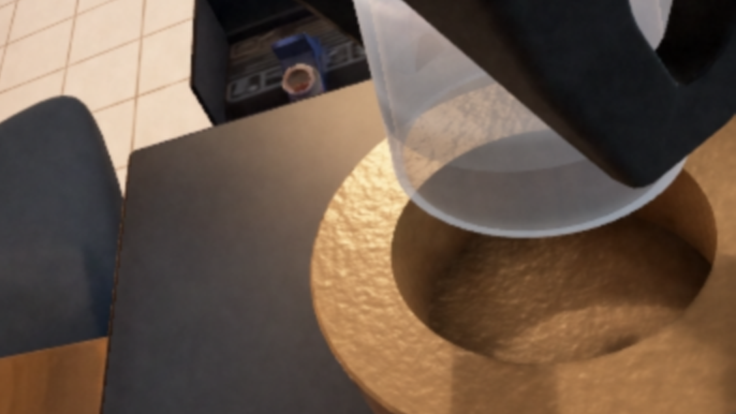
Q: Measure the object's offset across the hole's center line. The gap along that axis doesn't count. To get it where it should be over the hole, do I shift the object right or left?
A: left
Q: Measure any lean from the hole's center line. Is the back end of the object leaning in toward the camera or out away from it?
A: away
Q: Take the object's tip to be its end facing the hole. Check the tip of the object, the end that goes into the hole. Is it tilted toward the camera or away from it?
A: Toward the camera
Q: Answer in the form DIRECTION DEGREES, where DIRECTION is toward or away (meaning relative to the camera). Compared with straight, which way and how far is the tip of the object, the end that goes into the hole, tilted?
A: toward 4
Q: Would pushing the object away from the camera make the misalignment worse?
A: Yes
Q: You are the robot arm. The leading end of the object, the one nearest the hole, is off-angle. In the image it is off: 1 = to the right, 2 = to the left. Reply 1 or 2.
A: 2
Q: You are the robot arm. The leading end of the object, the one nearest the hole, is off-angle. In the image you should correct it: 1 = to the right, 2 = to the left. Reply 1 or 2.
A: 1
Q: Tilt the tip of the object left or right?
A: Right
